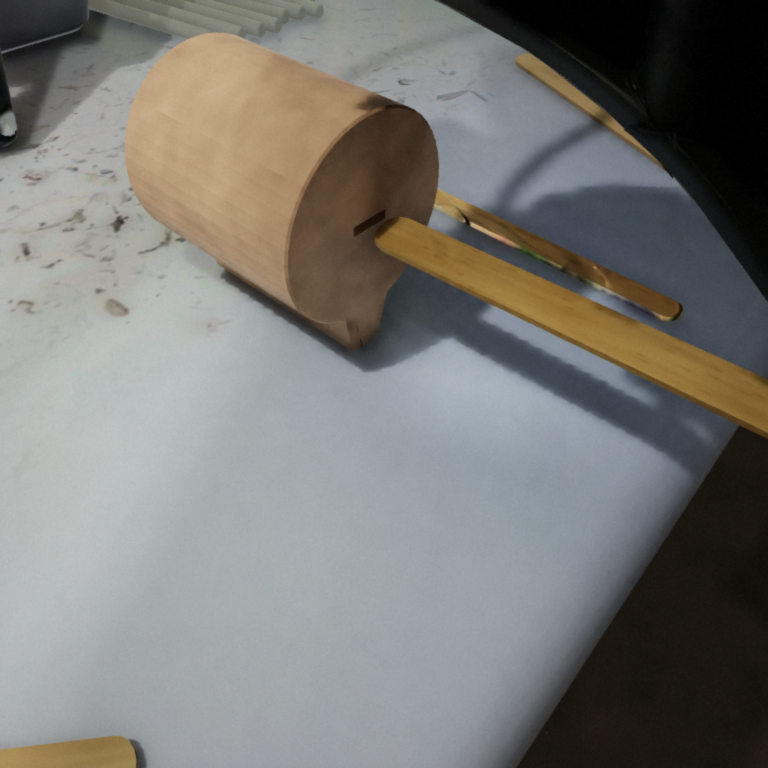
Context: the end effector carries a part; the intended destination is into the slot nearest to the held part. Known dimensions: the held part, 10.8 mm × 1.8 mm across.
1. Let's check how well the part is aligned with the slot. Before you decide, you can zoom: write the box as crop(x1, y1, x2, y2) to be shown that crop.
crop(320, 120, 520, 320)
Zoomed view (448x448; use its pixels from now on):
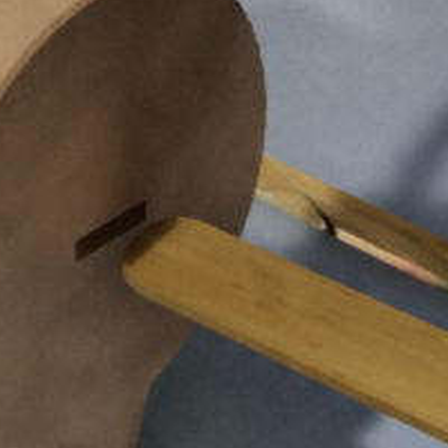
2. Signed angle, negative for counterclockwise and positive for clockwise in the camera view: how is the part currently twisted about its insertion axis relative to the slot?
-15°
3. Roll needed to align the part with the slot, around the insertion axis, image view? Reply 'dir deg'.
cw 15
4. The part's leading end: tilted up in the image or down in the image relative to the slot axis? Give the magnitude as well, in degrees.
Down, 2 degrees
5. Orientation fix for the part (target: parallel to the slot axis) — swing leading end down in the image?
No
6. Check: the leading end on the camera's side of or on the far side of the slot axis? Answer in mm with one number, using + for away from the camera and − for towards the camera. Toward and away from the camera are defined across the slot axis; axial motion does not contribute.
0.4
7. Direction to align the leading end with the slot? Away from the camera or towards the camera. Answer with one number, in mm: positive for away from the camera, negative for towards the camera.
-0.4
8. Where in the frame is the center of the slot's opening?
(111, 230)
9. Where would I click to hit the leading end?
(136, 241)
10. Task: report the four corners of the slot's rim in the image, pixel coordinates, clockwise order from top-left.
(75, 241), (146, 198), (145, 219), (75, 262)
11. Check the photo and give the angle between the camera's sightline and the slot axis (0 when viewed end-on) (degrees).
57 degrees
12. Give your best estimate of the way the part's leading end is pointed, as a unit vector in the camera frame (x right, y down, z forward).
[-0.77, -0.46, 0.45]
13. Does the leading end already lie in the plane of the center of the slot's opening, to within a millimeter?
No
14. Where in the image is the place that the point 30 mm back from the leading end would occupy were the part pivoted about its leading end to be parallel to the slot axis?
(358, 358)
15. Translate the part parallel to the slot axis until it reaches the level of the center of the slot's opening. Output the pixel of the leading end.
(114, 230)
